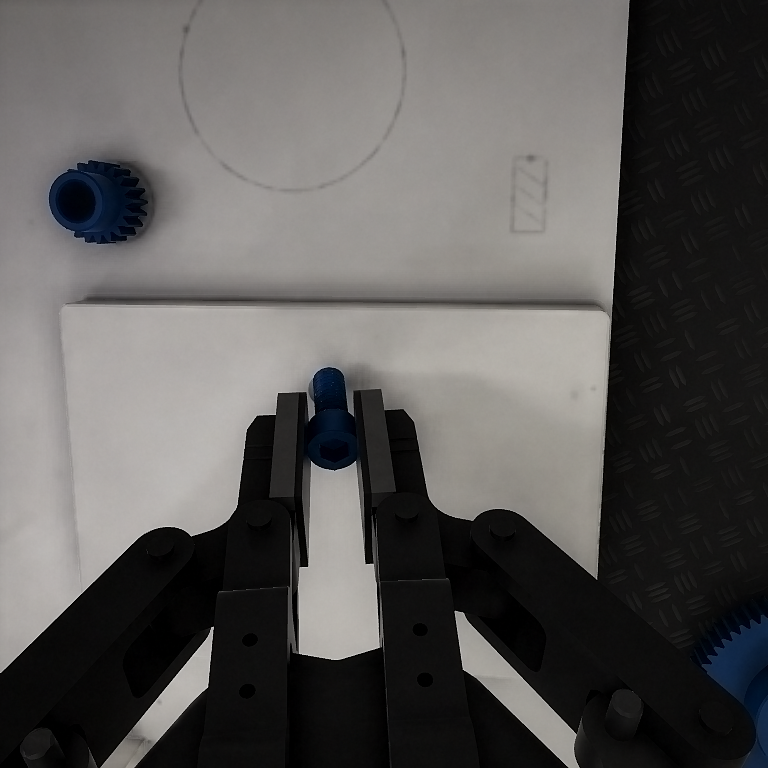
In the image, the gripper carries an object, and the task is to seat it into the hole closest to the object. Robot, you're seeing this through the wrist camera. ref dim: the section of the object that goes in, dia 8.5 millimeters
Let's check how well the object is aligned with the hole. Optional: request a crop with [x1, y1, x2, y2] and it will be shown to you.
[220, 270, 390, 440]
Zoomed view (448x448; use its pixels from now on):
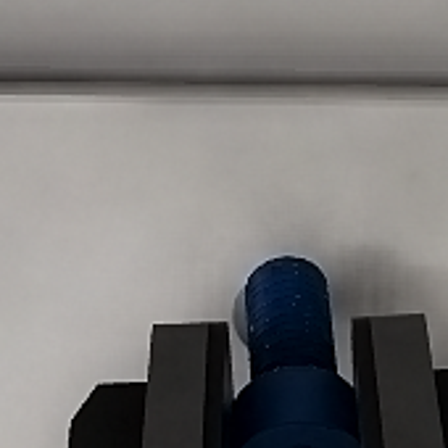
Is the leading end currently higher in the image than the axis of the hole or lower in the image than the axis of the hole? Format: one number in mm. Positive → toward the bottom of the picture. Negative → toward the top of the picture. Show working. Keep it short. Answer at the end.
Leading end at (285, 286), hole at (276, 316)
Gap along the axis ≈ 6.6 mm
Pushed straight in, it lands at (298, 274)
Its miss has a component of 42.1 px toward the top of the picture
Scale that way ≈ 9.48 px/mm
Offset = 42.1 / 9.48 = 4.4 mm
Answer: -4.4
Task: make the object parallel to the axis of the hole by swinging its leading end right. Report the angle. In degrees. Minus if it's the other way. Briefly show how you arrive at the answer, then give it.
Leading end at (285, 286)
20 mm back along its center line: (295, 414)
If it were straight, that would be at (244, 327)
The difference has a component of 44.7 px right
At about 10.73 px/mm, that's 44.7 / 10.73 = 4.2 mm
Its rear end leans asin(4.2 / 20) = 12° that way, so its leading end points left
Answer: 12
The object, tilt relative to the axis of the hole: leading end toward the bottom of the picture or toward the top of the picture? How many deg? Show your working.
Leading end at (285, 286)
20 mm back along its center line: (295, 414)
If it were straight, that would be at (244, 327)
The difference has a component of 91.8 px toward the bottom of the picture
At about 10.63 px/mm, that's 91.8 / 10.63 = 8.6 mm
Its rear end leans asin(8.6 / 20) = 25° that way, so its leading end points toward the top of the picture
Answer: Up, 25°
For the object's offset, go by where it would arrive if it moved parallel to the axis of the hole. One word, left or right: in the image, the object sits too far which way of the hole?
right
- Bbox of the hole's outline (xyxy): [233, 273, 318, 358]
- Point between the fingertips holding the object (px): (295, 444)
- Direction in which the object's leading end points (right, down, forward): [-0.10, -0.60, 0.80]
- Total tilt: 29°
